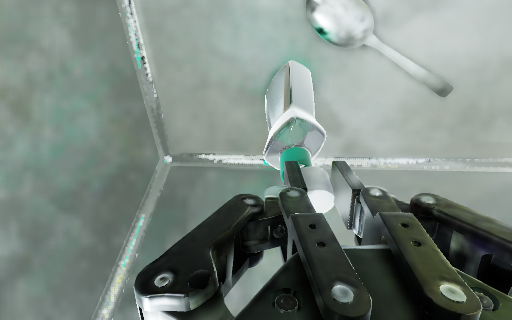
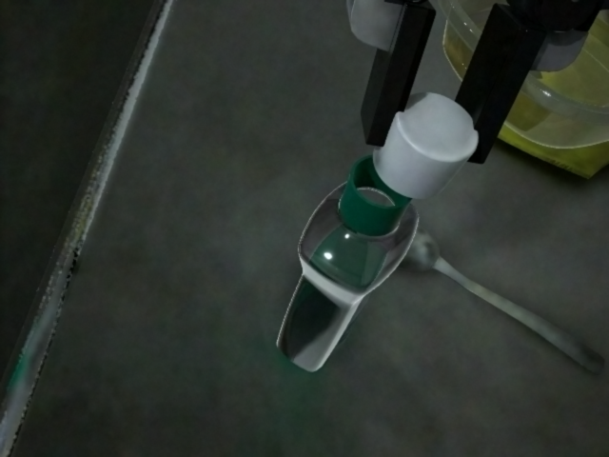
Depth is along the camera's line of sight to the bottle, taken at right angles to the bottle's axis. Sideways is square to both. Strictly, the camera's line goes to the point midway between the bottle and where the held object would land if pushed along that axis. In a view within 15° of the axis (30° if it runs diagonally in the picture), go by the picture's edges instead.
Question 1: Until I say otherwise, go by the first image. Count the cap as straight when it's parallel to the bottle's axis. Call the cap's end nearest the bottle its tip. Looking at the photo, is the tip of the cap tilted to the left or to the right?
To the left.
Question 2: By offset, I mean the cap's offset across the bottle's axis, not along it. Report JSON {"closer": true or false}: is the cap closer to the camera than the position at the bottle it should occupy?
{"closer": true}
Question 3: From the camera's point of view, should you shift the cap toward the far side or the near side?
The far side
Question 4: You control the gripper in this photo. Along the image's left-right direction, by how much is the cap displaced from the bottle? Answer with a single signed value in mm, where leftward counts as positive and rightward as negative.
-6.8 mm
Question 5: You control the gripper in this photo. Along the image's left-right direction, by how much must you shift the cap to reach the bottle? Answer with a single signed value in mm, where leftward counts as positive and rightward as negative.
+6.8 mm
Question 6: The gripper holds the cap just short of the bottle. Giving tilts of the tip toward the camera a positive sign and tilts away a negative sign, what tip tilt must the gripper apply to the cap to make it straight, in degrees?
-3°
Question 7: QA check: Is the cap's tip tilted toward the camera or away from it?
The tip is tilted 3° toward the camera.
